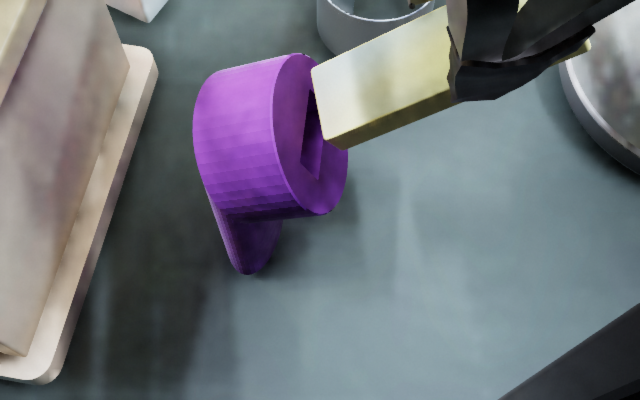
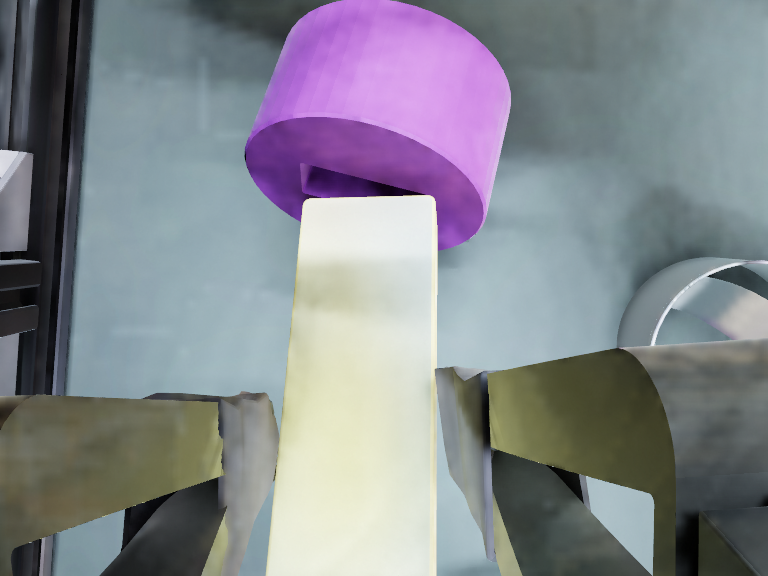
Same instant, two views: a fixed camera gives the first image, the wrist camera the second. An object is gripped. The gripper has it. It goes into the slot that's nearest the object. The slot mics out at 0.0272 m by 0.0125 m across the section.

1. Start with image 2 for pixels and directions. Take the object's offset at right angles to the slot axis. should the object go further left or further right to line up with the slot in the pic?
further left
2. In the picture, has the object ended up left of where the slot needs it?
No
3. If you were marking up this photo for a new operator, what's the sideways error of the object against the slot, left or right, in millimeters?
Right, 2.6 mm
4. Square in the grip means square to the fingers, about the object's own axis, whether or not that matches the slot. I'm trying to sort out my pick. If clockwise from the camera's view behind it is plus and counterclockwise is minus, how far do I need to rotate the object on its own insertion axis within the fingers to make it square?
5°
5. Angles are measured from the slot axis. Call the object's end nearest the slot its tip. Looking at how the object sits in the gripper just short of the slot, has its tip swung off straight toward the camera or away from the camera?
Its tip has swung 6° away from the camera.
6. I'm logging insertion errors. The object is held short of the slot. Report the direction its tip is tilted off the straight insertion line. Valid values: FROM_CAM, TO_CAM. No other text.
FROM_CAM
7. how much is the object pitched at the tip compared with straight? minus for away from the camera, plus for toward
-6°
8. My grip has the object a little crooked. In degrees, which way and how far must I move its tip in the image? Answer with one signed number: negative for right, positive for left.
-11°
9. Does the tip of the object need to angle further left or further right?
Further right
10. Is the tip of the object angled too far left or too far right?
Too far left
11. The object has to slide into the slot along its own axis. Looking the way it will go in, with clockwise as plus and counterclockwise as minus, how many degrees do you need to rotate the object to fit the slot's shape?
+10°
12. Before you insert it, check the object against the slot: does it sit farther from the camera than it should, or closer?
Closer
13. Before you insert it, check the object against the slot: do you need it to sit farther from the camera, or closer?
Farther
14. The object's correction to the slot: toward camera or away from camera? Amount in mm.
Away from camera, 7.3 mm.
